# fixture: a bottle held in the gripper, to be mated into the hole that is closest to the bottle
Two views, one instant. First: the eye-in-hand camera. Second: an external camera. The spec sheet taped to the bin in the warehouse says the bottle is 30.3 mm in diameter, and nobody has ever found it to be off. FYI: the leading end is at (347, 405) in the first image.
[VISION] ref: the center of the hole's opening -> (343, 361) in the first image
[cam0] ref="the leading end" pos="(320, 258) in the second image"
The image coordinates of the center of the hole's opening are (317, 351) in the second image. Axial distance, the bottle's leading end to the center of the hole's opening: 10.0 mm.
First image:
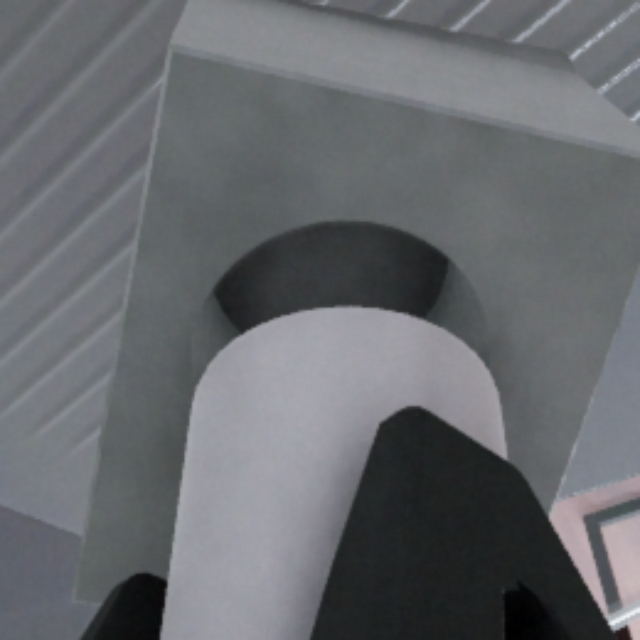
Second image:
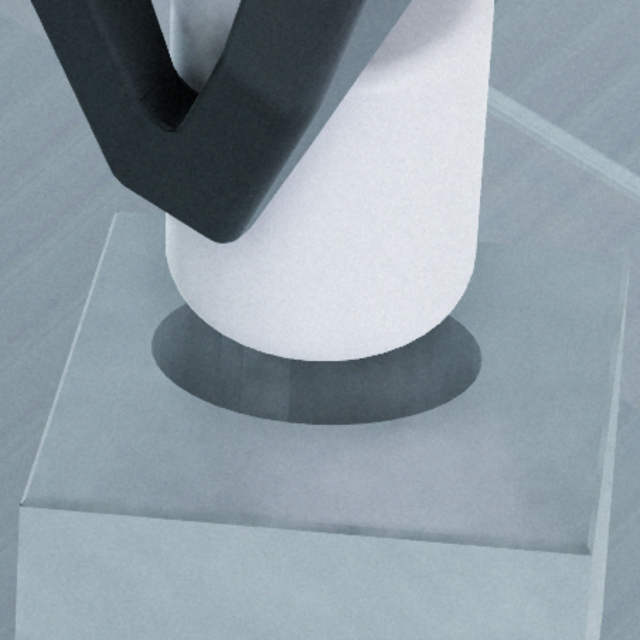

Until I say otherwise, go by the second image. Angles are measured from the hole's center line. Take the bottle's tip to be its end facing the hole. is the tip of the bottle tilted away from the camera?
yes
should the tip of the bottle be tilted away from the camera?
no
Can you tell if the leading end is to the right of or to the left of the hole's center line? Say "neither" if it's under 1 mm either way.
neither
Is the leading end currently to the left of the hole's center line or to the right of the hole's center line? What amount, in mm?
0.2 mm left
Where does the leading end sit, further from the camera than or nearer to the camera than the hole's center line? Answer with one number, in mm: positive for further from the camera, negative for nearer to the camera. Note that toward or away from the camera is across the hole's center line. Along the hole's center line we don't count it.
0.2
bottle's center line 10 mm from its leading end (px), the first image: (347, 487)
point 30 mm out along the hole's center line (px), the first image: (365, 527)
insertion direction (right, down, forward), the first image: [-0.12, -0.39, 0.91]
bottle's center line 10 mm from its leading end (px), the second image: (323, 185)
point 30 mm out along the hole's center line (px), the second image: (332, 71)
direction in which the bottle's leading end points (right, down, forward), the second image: [-0.08, 0.73, 0.68]
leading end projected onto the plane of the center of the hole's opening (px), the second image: (315, 350)
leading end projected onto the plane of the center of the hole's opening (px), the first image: (341, 359)
